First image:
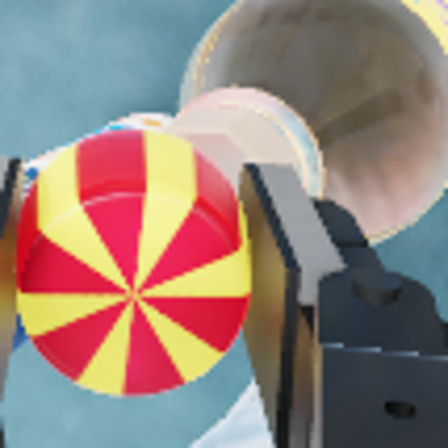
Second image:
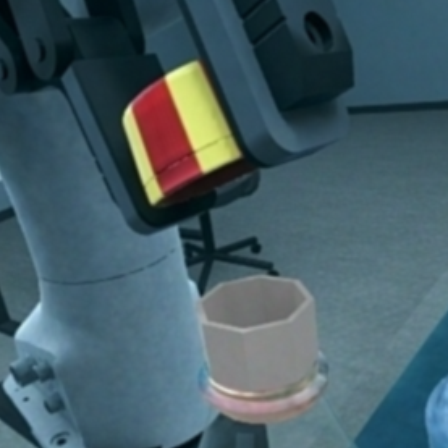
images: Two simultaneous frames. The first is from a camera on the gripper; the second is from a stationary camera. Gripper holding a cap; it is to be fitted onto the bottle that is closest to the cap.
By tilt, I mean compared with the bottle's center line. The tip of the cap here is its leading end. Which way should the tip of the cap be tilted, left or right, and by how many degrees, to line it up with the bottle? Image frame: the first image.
Right, 25 degrees
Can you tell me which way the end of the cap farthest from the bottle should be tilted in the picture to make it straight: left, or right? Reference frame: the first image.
Left
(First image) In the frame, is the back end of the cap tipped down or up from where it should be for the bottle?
down
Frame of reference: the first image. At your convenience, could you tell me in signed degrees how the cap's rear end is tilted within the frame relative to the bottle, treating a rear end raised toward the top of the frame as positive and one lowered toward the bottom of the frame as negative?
-6°
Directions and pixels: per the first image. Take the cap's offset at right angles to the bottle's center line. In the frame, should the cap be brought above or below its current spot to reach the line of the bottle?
Below
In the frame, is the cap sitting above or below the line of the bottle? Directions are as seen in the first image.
Above
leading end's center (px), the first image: [131, 235]
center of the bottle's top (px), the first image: [202, 198]
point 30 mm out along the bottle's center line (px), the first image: [127, 254]
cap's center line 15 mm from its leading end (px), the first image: [133, 284]
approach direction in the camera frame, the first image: [0.39, -0.09, 0.91]
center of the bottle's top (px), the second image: [252, 300]
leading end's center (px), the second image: [227, 175]
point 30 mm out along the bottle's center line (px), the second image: [233, 165]
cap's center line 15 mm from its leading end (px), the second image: [196, 102]
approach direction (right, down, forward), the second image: [0.17, 0.89, 0.42]
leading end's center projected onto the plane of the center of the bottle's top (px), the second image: [246, 305]
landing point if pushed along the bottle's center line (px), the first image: [202, 185]
